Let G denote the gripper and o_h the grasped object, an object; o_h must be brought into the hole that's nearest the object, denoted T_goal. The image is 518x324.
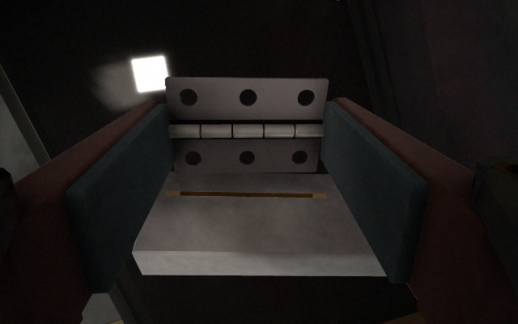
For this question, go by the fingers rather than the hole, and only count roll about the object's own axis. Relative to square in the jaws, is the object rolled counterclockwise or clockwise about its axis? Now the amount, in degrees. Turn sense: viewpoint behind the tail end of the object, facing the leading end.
2 degrees counterclockwise

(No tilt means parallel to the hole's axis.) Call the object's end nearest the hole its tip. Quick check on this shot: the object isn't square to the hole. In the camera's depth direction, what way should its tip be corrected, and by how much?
Away from the camera, 17°

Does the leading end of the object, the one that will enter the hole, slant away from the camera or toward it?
toward

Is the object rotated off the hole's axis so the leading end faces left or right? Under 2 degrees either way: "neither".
neither

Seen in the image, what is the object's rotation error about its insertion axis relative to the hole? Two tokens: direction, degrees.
anticlockwise 3
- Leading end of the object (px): (246, 172)
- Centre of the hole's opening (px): (247, 194)
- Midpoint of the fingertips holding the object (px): (247, 129)
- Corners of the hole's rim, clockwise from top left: (180, 191), (312, 193), (313, 197), (179, 195)
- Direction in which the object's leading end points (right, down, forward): [-0.03, 0.87, 0.49]
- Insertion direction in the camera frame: [-0.04, 0.69, 0.73]
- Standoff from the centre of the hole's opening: 12.3 mm
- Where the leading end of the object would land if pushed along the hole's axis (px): (246, 194)
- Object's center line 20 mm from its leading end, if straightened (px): (248, 128)
